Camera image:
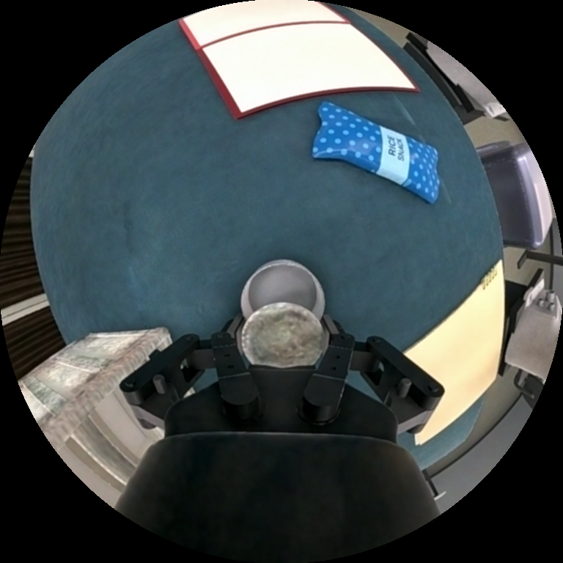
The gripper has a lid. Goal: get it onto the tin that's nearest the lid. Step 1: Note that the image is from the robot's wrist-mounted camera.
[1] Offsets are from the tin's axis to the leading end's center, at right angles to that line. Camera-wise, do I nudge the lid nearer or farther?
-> nearer
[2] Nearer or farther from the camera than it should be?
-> farther
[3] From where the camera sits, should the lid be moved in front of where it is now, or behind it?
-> in front
